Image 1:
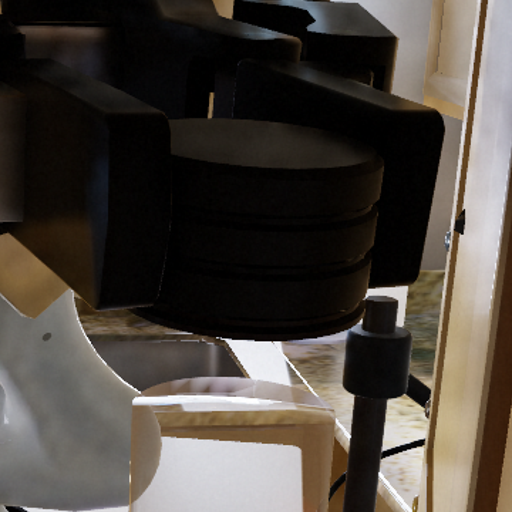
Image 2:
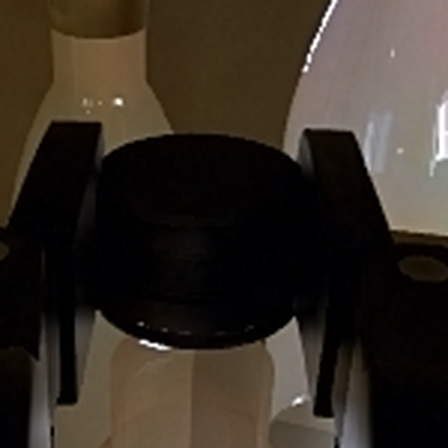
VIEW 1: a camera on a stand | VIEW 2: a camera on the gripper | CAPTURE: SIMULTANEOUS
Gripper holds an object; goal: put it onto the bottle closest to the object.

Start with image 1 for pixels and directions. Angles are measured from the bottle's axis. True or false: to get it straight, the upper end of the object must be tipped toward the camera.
False
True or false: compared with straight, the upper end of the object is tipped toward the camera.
True
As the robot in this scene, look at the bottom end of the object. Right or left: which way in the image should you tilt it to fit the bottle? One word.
right
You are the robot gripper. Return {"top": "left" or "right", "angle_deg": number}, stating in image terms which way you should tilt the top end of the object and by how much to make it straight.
{"top": "left", "angle_deg": 2}
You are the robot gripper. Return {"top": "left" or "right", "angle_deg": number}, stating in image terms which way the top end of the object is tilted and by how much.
{"top": "right", "angle_deg": 2}
